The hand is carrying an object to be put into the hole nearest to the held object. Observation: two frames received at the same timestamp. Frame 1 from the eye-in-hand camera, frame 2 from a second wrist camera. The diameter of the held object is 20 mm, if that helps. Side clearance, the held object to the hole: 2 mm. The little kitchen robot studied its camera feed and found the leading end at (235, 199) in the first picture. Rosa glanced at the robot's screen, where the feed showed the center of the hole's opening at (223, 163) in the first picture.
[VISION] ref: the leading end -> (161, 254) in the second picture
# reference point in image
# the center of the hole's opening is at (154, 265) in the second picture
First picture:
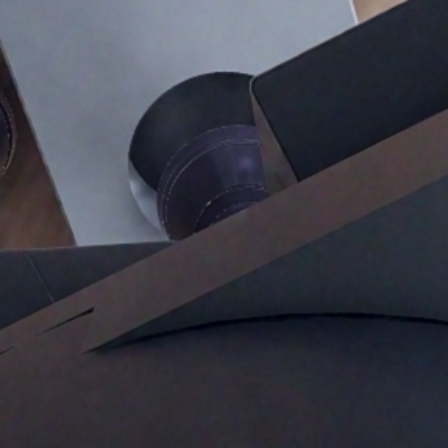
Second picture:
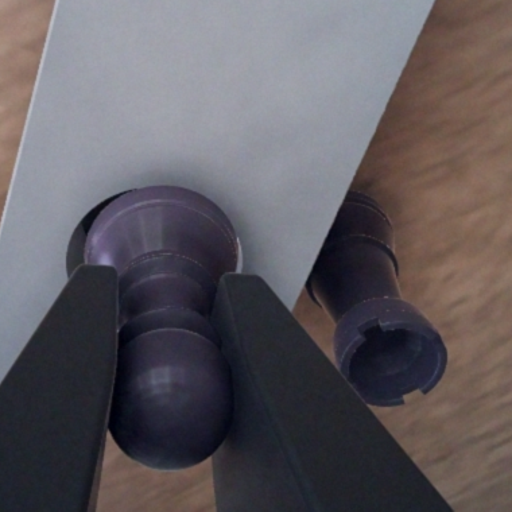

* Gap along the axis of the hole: 3.1 mm
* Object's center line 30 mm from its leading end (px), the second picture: (171, 433)
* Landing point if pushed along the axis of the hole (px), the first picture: (233, 190)
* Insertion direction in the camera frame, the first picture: [-0.12, -0.32, 0.94]
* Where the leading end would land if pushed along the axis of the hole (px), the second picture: (161, 241)
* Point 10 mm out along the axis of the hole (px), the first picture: (231, 190)

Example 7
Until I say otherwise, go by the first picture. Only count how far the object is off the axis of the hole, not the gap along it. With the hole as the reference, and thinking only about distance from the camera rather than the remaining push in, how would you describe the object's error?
Further from the camera than the target

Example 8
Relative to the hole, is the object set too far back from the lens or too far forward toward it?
Too far back from the lens, 4.0 mm.

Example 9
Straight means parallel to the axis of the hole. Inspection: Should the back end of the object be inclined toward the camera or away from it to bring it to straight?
The back end should be inclined 3° toward the camera.
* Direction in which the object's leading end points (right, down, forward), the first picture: [-0.13, -0.37, 0.92]

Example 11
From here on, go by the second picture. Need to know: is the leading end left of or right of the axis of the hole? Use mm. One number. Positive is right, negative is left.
1.0
